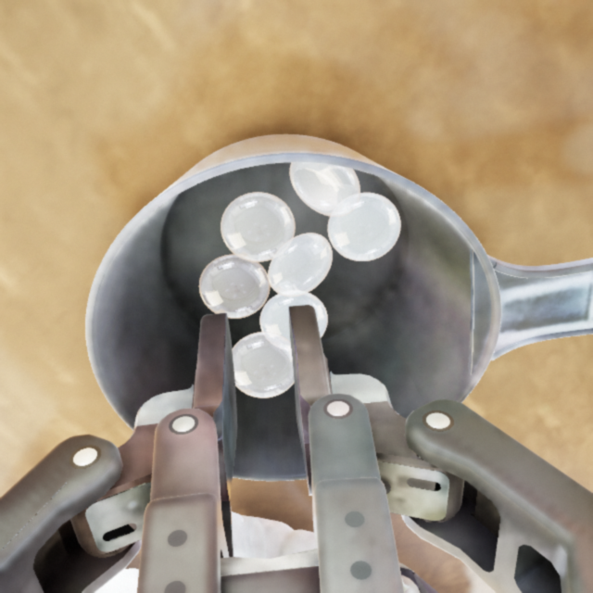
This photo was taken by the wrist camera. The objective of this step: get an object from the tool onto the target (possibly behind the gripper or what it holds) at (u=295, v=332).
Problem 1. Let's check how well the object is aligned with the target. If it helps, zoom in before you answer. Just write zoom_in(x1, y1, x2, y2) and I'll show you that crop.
zoom_in(140, 260, 330, 450)
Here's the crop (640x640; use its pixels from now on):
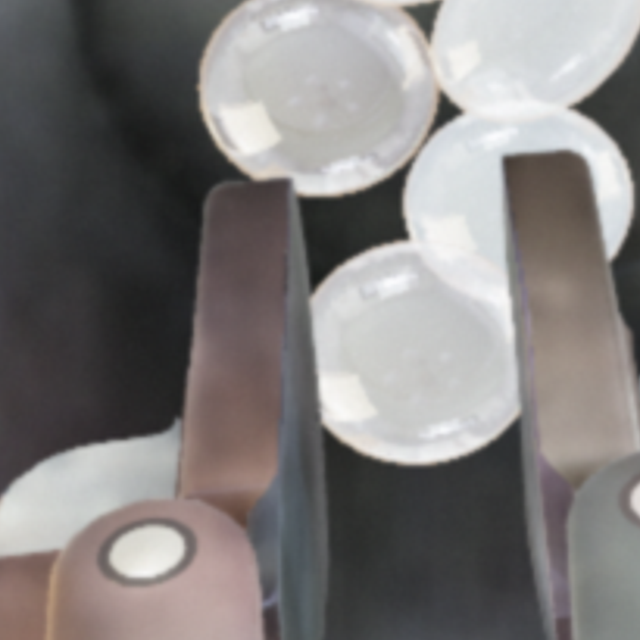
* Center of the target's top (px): (523, 241)
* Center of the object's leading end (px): (417, 331)
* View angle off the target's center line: 35.5°
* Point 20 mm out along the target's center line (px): (542, 397)
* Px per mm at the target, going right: 12.3
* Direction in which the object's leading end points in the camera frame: [-0.07, -0.43, 0.90]
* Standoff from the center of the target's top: 6.5 mm
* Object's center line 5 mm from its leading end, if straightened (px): (419, 370)
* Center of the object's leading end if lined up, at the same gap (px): (529, 289)
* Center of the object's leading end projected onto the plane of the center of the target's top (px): (414, 283)

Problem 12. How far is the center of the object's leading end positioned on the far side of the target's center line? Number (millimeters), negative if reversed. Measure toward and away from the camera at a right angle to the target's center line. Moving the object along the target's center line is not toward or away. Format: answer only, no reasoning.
3.2

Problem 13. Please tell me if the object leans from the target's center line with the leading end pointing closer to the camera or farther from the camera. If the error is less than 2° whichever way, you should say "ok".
Farther

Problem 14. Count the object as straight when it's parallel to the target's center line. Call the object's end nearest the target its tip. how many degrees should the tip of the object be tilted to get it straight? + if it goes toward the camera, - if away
+6.9°
